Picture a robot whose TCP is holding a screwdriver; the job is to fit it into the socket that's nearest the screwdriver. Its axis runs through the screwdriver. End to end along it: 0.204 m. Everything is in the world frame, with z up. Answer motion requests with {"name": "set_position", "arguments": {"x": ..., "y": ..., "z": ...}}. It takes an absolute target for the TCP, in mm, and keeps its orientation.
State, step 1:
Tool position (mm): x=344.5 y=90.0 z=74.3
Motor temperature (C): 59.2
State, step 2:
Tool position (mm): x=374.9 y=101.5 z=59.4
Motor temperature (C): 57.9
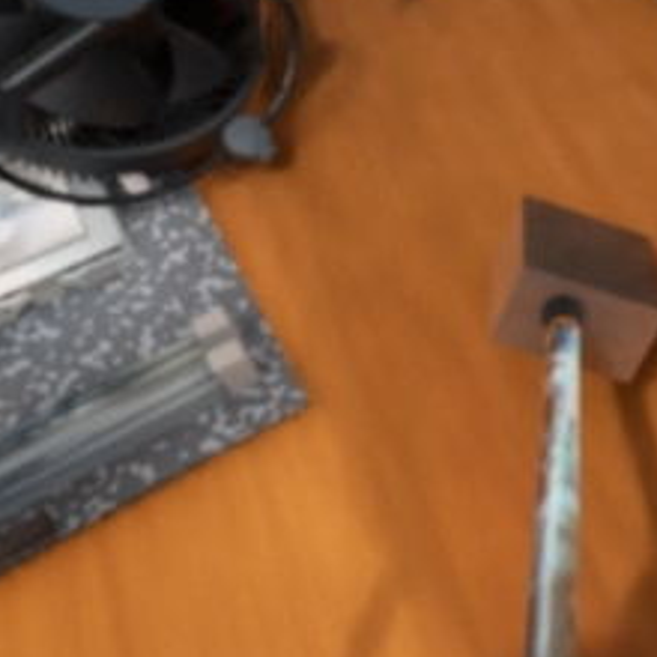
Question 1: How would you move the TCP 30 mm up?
{"name": "set_position", "arguments": {"x": 374.9, "y": 101.5, "z": 89.4}}
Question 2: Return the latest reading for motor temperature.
57.9 C
